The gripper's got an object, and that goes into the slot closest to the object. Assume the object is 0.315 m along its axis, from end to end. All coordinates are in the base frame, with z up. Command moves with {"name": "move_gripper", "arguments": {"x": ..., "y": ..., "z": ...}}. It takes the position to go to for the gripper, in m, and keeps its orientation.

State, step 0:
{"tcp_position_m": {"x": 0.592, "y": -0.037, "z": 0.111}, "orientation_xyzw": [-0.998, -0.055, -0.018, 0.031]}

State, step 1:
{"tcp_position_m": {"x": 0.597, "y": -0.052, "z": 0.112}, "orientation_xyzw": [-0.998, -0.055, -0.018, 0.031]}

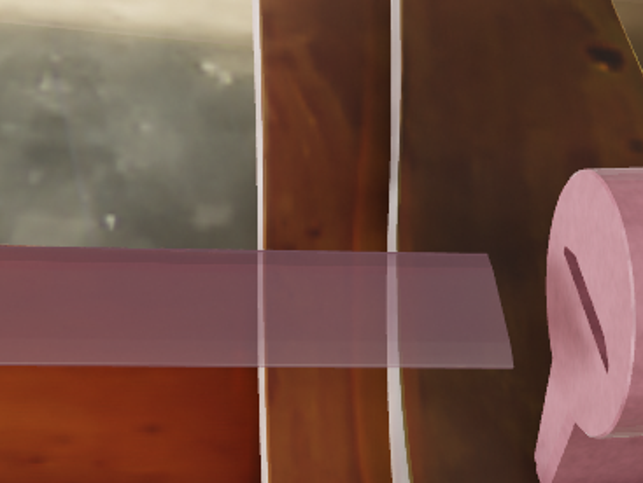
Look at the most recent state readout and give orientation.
[-0.998, -0.055, -0.018, 0.031]
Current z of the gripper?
0.112 m
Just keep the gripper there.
{"name": "move_gripper", "arguments": {"x": 0.597, "y": -0.052, "z": 0.112}}
